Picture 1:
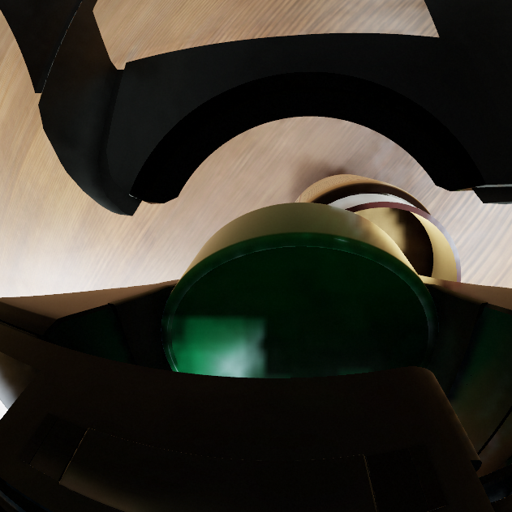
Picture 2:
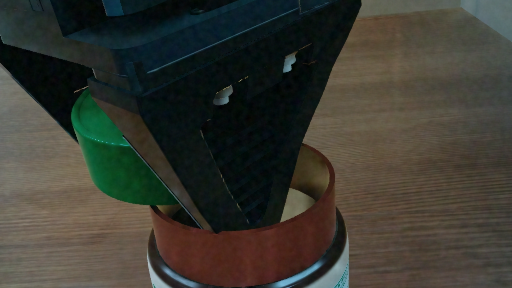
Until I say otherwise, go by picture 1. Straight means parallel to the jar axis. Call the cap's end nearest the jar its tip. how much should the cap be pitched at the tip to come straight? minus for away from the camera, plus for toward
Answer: -6°

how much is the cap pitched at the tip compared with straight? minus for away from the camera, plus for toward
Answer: +6°

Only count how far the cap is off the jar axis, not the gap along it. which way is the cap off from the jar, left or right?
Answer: left

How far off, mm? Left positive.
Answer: 23.3 mm
